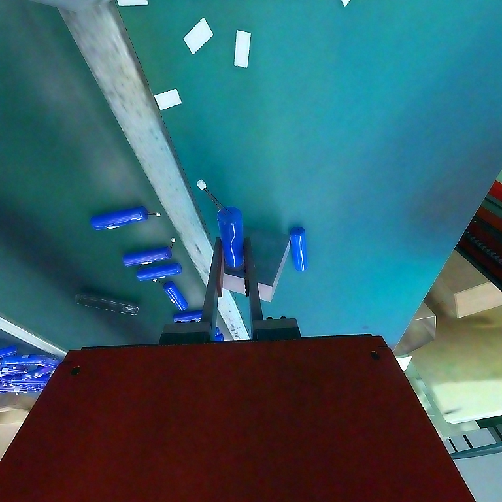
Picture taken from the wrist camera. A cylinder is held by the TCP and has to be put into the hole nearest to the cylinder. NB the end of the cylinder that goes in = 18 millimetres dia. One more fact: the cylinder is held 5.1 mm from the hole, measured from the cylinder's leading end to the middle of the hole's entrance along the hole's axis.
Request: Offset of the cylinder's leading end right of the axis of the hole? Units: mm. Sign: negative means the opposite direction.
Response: 0
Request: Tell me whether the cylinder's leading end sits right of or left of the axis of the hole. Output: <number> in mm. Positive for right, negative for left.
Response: 0
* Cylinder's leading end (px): [234, 259]
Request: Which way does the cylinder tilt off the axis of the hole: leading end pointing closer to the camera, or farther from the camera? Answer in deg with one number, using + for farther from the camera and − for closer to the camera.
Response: 15.5
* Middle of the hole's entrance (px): [235, 263]
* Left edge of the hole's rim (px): [225, 264]
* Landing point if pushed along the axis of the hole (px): [234, 263]
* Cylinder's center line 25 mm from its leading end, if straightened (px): [232, 240]
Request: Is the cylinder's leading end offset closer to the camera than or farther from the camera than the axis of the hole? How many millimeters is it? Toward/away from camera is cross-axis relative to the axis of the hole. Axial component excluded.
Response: 0 mm
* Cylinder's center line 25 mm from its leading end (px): [232, 246]
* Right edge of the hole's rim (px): [245, 262]
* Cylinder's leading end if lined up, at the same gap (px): [234, 260]
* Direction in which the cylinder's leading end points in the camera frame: [0.00, 0.53, 0.85]
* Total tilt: 15.5°
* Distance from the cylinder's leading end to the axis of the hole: 1 mm
